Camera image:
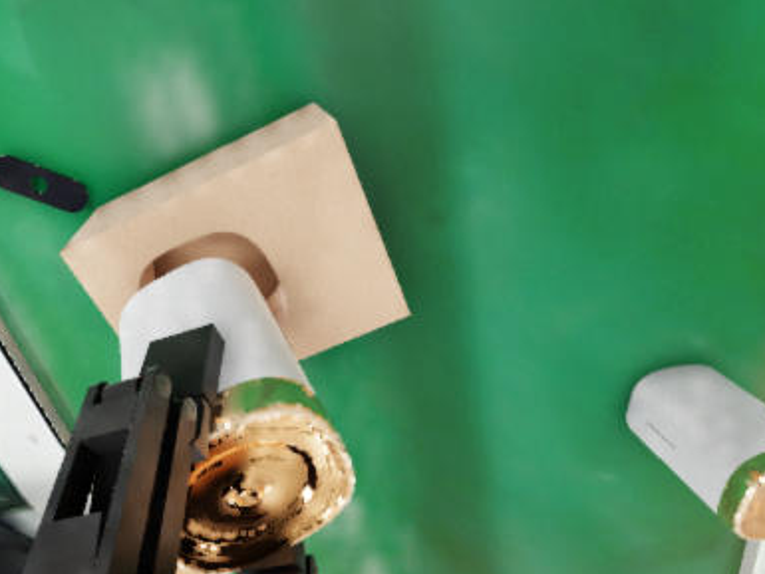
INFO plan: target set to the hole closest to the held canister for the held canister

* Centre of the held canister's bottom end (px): [198, 324]
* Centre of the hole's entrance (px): [214, 301]
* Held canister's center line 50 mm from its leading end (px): [229, 425]
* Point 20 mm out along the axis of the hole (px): [211, 328]
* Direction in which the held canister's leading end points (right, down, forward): [-0.27, -0.47, 0.84]
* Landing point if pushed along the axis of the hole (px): [201, 303]

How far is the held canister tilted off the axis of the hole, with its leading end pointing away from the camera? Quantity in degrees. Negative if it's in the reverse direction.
-1

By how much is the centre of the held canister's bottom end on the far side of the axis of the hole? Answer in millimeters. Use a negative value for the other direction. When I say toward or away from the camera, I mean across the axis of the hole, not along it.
1.7

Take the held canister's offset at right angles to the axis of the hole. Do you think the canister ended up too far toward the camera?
No

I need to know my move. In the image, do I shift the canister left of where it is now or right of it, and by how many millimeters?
Right of it, 4.5 mm

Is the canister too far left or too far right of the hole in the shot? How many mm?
Left, 4.5 mm

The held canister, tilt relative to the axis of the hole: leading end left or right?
Left

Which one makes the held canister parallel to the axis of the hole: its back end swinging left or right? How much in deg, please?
Left, 14°
